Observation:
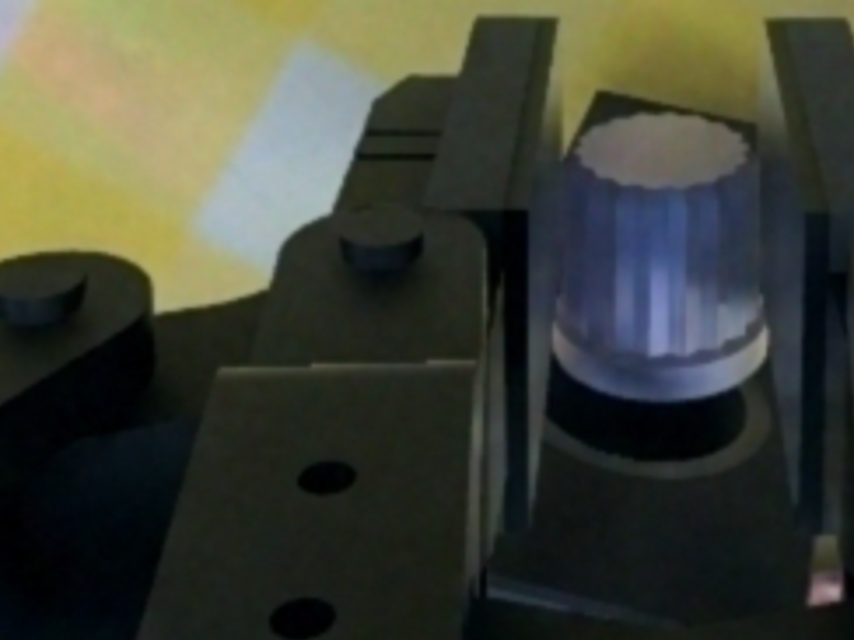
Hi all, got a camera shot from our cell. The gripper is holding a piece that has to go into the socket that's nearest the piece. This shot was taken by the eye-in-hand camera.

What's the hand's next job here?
Swing the piece's rear end 9° right, pivoting on its leading end. Shift the piece 1 mm left and 3 mm away from the camera. Then push it straight in.
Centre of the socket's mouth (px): x=639, y=394
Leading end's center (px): x=660, y=340
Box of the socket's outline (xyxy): [530, 334, 747, 462]
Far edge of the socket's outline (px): x=649, y=337
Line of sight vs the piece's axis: 60°
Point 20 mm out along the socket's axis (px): x=679, y=170
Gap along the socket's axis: 7 mm
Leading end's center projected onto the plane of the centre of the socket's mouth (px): x=646, y=416
